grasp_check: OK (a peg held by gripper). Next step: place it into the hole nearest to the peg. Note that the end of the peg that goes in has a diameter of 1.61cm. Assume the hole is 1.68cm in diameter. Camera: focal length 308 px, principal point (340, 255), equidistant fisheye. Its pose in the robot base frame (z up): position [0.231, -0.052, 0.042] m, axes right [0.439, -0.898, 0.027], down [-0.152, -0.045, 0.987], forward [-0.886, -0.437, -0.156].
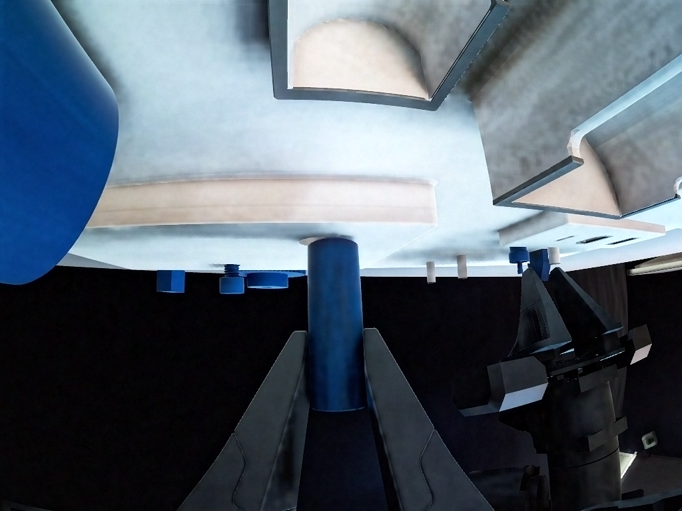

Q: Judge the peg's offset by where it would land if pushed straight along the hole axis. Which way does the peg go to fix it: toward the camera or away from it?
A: Away from the camera, 5.1 mm.
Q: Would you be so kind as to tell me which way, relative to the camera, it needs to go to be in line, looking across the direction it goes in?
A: Away from the camera
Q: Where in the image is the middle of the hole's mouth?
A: (324, 242)
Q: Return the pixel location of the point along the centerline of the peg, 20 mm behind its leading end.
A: (334, 308)
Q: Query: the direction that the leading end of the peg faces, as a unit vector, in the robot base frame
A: [-0.18, -0.07, -0.98]
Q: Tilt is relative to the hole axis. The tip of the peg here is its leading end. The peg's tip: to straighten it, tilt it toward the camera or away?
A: Toward, by 11°.
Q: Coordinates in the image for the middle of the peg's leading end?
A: (332, 246)
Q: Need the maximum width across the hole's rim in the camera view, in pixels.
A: 50 px
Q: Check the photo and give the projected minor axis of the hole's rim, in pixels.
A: 10 px
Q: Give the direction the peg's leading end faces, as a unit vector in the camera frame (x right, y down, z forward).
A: [-0.04, -0.94, 0.34]
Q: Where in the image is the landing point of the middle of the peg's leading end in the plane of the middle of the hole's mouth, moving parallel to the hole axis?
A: (332, 239)
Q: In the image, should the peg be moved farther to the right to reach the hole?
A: No
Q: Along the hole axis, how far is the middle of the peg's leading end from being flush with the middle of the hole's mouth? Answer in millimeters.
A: 2.4 mm
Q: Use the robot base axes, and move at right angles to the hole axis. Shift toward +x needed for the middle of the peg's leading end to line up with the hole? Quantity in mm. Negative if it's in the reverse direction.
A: -5.8
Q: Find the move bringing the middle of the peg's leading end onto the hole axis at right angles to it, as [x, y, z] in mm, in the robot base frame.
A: [-5.8, 0.5, 0.0]
